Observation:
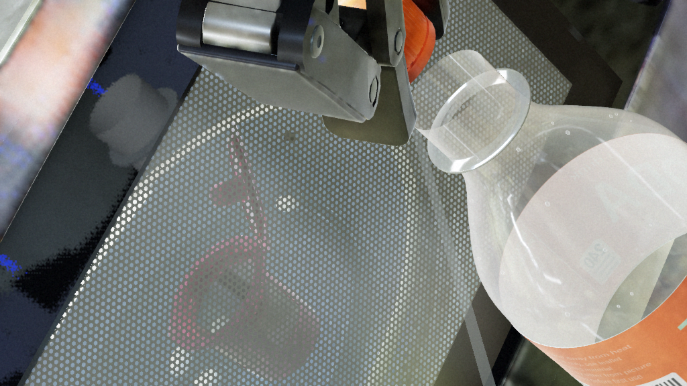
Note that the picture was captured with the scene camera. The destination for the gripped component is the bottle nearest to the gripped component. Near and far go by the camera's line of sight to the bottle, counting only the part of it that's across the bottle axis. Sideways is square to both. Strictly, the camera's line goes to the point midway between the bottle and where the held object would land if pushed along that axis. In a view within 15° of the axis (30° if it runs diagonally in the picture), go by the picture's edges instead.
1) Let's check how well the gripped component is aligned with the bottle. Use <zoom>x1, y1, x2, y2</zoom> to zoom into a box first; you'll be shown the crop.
<zoom>280, 0, 620, 340</zoom>
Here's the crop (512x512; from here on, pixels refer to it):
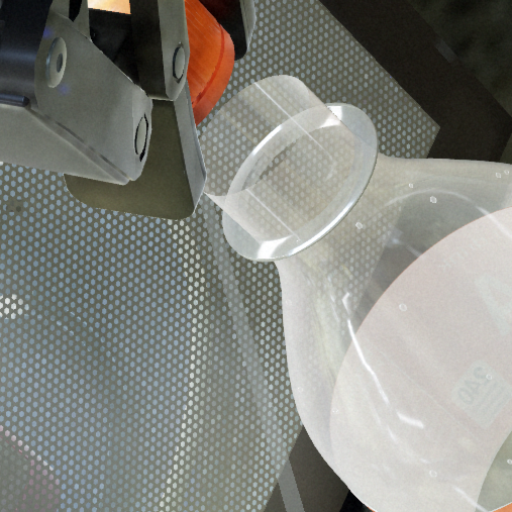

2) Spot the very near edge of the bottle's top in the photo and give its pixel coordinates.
(336, 216)

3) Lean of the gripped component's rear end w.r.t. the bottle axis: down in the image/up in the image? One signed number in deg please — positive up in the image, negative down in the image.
+3

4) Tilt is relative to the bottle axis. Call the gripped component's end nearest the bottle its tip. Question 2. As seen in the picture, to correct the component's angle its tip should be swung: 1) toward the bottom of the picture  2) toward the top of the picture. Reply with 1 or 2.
2

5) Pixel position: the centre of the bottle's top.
(295, 178)

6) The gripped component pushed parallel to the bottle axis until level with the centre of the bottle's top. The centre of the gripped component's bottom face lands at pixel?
(285, 209)

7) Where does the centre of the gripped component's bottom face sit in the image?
(160, 92)

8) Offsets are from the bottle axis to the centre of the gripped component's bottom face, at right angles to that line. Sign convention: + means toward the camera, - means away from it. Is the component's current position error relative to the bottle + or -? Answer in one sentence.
The error is +.

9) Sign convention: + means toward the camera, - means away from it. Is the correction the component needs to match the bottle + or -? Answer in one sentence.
The correction is -.

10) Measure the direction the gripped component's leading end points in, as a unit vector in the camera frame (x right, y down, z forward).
[0.59, 0.57, 0.58]

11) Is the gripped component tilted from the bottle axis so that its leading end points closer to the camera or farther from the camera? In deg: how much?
2 degrees farther

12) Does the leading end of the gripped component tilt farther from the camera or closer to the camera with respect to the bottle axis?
Farther
